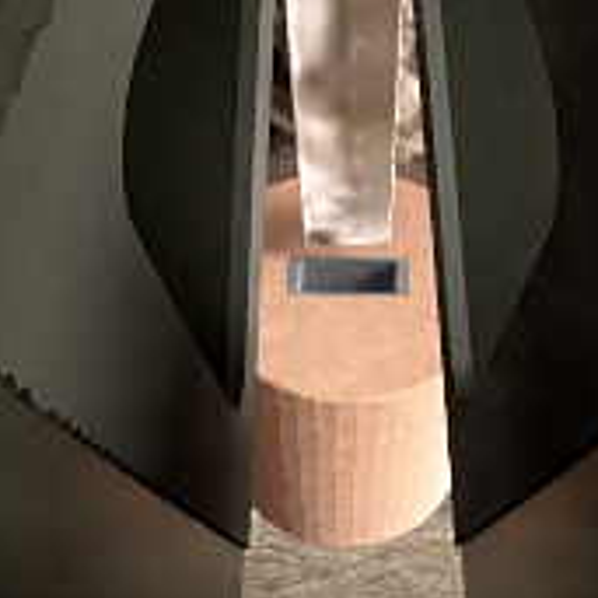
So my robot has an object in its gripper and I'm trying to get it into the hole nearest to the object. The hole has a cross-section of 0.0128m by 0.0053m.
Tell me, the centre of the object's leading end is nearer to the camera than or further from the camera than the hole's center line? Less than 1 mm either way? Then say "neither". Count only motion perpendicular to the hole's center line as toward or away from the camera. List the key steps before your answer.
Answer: Leading end at (346, 235), hole at (347, 276)
Gap along the axis ≈ 7.0 mm
Pushed straight in, it lands at (346, 265)
Its miss has a component of 10.4 px further from the camera
Scale that way ≈ 6.11 px/mm
Offset = 10.4 / 6.11 = 1.7 mm
So: Further
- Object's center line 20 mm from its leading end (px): (345, 130)
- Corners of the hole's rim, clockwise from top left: (298, 259), (397, 260), (398, 292), (297, 291)
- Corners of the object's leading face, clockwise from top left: (304, 223), (388, 221), (390, 246), (304, 248)
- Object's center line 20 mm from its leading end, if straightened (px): (348, 131)
